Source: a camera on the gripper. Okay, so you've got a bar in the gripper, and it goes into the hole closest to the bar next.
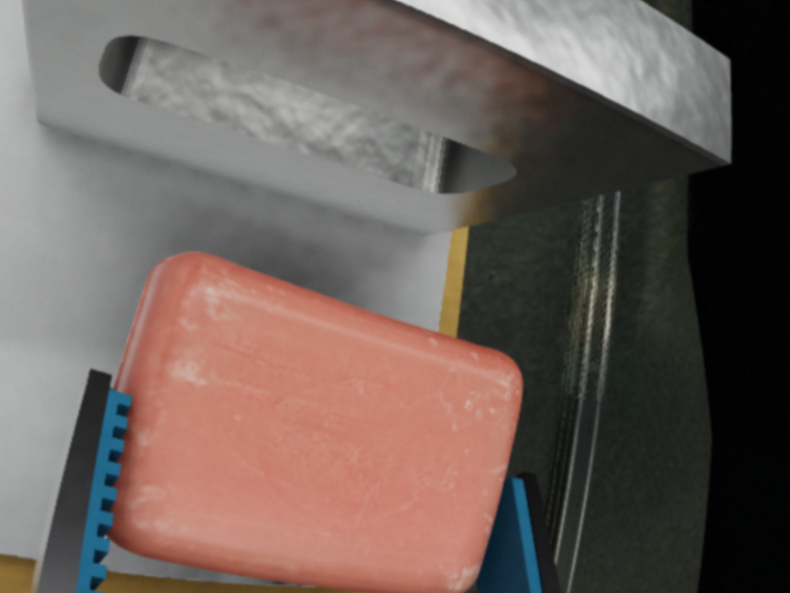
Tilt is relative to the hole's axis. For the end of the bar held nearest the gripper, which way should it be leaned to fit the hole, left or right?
right
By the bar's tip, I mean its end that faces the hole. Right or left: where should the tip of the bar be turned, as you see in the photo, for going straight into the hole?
left
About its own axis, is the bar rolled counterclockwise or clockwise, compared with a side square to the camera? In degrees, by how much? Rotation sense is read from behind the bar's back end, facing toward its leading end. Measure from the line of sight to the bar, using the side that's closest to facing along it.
clockwise, 23.8°
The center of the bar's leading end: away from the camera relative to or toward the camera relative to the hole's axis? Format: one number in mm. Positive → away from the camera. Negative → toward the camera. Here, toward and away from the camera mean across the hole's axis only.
12
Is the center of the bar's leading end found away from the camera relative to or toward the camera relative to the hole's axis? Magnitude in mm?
away, 12 mm
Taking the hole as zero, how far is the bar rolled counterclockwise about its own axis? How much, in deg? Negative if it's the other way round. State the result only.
-1.6
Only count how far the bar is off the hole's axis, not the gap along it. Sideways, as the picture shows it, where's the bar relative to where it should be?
Too far right
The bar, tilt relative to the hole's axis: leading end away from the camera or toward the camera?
away
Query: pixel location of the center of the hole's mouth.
(309, 126)
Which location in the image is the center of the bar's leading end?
(351, 307)
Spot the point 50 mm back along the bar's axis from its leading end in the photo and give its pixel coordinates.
(288, 552)
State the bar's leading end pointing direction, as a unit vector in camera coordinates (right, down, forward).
[0.24, -0.93, 0.29]
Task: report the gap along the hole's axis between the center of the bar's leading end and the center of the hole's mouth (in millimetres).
31 mm
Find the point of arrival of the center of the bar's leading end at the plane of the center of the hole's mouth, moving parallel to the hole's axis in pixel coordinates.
(379, 161)
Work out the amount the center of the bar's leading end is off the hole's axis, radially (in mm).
19 mm
